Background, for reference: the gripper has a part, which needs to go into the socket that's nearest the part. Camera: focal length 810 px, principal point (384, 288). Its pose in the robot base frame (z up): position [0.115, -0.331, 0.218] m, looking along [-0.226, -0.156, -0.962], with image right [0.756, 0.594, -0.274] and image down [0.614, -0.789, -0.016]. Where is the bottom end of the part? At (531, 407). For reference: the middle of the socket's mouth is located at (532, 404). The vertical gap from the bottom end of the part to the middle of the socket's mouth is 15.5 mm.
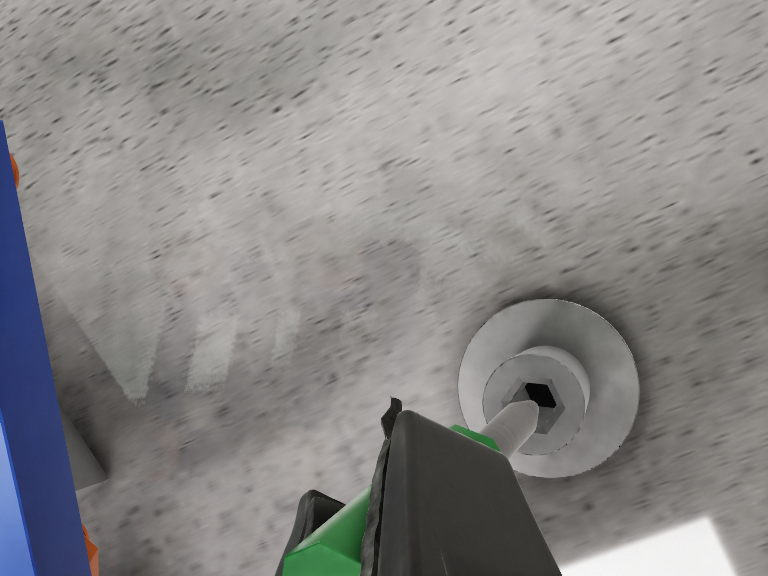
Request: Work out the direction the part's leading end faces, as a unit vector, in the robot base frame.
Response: [0.05, 0.33, -0.94]
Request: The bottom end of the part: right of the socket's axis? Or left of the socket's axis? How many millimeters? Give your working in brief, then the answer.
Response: Leading end at (531, 407), socket at (532, 404)
Gap along the axis ≈ 15.5 mm
Pushed straight in, it lands at (538, 398)
Its miss has a component of 5.9 px right
Scale that way ≈ 4.7 px/mm
Offset = 5.9 / 4.7 = 1.3 mm
Answer: right, 1.3 mm
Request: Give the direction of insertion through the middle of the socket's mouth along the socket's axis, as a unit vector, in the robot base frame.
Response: [0.00, 0.00, -1.00]
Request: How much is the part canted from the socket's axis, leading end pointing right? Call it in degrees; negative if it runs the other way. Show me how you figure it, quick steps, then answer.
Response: Leading end at (531, 407)
20 mm back along its center line: (493, 445)
If it were straight, that would be at (520, 421)
The difference has a component of 27.8 px left
At about 5.75 px/mm, that's 27.8 / 5.75 = 4.8 mm
Its tail end leans asin(4.8 / 20) = 14° that way, so its leading end points right
Answer: 14
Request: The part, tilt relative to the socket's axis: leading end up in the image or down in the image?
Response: up
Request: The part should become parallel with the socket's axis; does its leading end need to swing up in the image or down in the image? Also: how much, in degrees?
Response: down, 13°
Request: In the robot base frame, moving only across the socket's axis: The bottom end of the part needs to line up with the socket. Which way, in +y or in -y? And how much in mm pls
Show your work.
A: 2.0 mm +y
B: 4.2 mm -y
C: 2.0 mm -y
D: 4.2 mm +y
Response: Move right ≈ -1.3 mm, along [0.79, 0.62, 0.00]
Move down in the image ≈ 1.5 mm, along [0.62, -0.79, 0.00]
y: -1.3 × 0.62 + 1.5 × -0.79 = -2.0 mm
Answer: C
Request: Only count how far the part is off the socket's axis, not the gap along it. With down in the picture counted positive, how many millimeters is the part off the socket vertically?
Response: -1.5 mm
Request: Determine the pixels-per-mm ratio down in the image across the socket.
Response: 4.6
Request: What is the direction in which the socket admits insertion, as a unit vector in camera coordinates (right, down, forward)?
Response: [0.27, 0.02, 0.96]
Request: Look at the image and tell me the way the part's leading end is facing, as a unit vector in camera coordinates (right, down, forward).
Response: [0.49, -0.22, 0.84]
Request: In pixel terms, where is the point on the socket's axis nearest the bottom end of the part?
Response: (525, 414)
